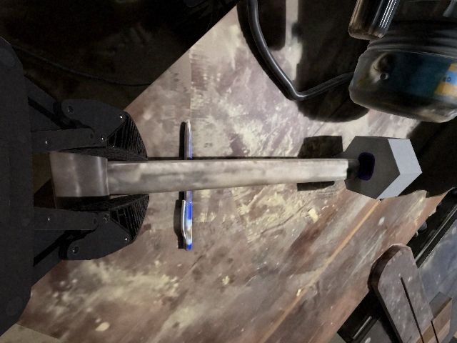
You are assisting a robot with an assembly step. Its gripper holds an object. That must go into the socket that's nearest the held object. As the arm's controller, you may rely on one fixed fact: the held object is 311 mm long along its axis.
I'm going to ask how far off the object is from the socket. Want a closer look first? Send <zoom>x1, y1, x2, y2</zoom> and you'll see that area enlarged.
<zoom>280, 100, 400, 220</zoom>
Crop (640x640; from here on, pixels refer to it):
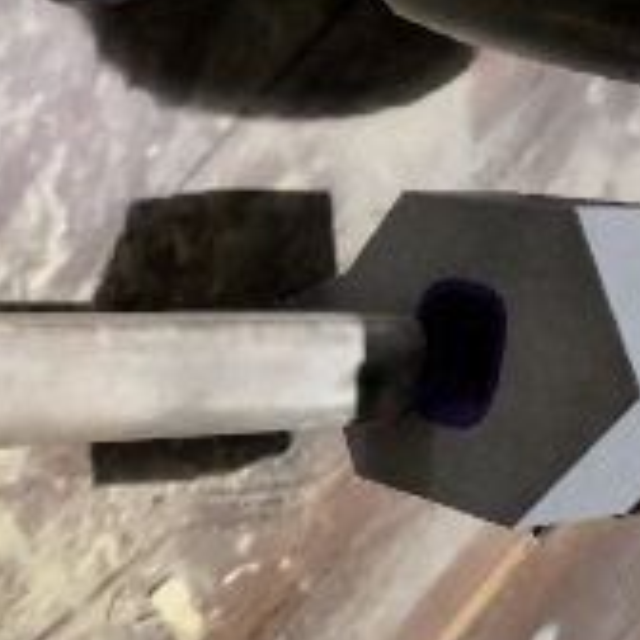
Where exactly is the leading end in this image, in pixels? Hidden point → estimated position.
(393, 367)
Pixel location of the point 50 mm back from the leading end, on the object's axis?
(236, 374)
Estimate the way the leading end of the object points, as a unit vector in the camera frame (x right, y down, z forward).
[0.91, -0.04, 0.41]
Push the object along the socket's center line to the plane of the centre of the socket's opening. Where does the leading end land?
(404, 366)
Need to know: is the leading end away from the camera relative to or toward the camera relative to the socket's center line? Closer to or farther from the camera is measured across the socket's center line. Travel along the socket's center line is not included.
Away
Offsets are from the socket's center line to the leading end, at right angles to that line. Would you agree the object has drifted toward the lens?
No
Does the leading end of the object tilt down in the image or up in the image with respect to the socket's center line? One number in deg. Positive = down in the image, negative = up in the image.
1
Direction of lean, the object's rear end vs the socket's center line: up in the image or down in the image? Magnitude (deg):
Up, 1°
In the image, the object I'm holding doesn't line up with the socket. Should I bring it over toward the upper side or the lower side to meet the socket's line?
upper
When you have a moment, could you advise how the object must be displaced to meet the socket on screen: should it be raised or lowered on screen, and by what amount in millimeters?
Raised, 2 mm
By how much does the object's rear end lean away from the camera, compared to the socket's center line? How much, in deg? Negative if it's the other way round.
-1
